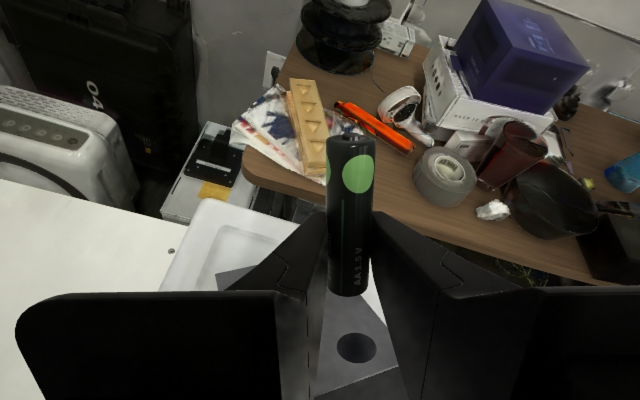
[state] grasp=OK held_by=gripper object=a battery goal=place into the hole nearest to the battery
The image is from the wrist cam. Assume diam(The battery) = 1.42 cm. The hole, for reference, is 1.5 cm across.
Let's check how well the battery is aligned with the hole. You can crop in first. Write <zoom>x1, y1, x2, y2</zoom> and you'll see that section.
<zoom>180, 70, 510, 400</zoom>
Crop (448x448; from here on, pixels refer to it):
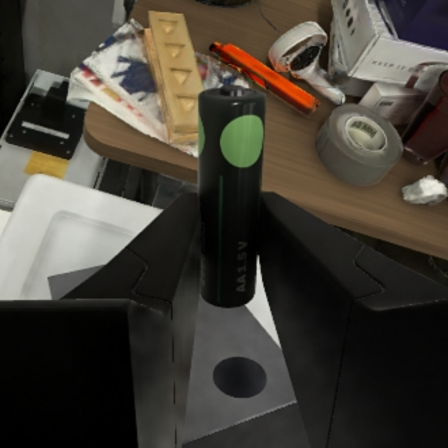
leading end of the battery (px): [226, 291]
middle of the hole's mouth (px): [239, 376]
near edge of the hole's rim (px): [239, 398]
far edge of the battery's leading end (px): [227, 275]
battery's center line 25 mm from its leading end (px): [228, 199]
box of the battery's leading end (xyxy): [197, 275, 255, 310]
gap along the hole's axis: 30 mm
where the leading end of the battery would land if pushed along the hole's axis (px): [224, 385]

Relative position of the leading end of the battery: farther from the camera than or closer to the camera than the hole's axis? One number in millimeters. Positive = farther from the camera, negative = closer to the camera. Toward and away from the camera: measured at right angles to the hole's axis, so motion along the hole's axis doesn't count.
-4

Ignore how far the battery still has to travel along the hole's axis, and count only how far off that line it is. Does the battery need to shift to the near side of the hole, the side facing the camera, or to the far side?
far

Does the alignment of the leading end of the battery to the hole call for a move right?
yes

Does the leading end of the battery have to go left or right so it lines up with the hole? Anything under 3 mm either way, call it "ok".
right
